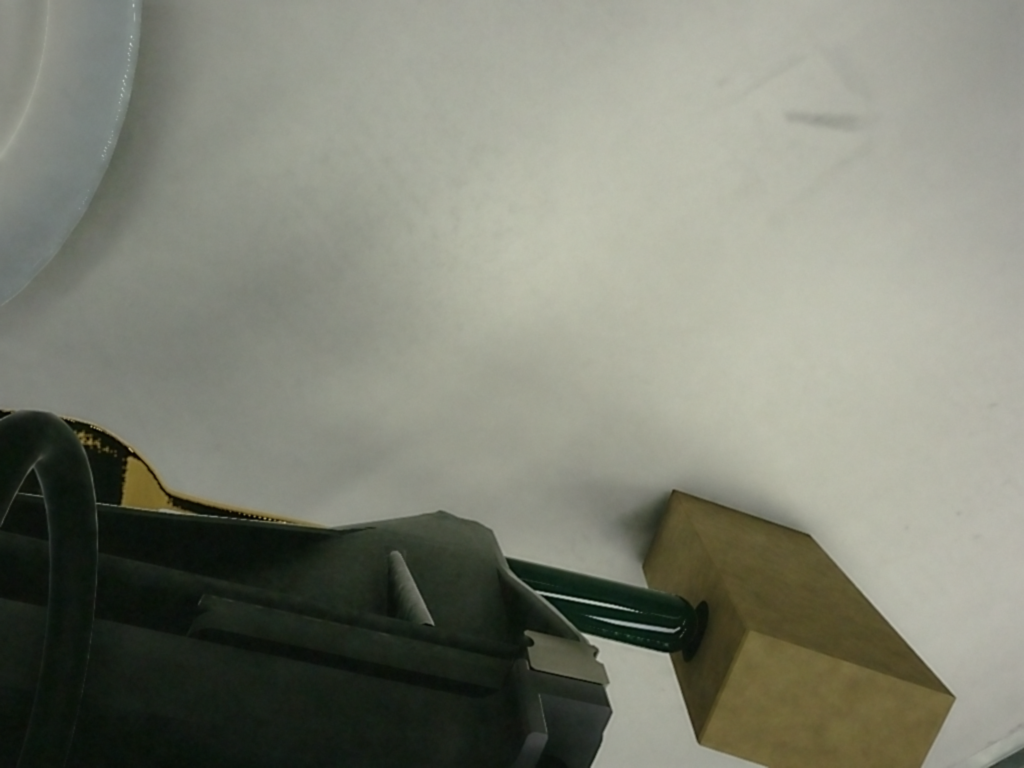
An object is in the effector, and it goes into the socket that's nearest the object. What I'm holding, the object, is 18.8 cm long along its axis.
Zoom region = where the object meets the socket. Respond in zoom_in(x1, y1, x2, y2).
zoom_in(440, 478, 730, 768)
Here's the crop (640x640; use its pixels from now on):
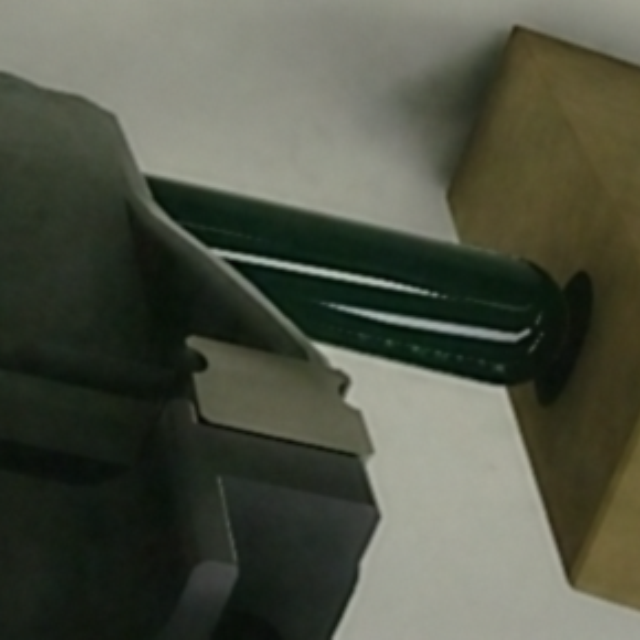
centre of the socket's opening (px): (563, 338)
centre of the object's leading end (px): (558, 334)
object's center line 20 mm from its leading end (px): (391, 293)
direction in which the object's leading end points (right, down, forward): [0.94, 0.28, 0.20]

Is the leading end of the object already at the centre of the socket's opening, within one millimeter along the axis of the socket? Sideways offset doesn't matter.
yes
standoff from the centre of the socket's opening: 0.1 cm
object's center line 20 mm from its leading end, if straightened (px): (386, 278)
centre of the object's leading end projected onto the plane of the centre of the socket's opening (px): (563, 336)

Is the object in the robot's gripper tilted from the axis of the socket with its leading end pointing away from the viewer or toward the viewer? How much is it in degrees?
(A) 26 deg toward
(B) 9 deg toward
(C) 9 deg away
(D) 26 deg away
C

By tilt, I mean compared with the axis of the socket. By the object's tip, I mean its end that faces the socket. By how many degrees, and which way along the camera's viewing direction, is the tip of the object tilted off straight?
9° away from the camera

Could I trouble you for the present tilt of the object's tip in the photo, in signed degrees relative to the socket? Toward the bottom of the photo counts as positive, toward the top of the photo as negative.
-4°

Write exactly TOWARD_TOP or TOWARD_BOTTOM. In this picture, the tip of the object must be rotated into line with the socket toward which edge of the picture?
TOWARD_BOTTOM
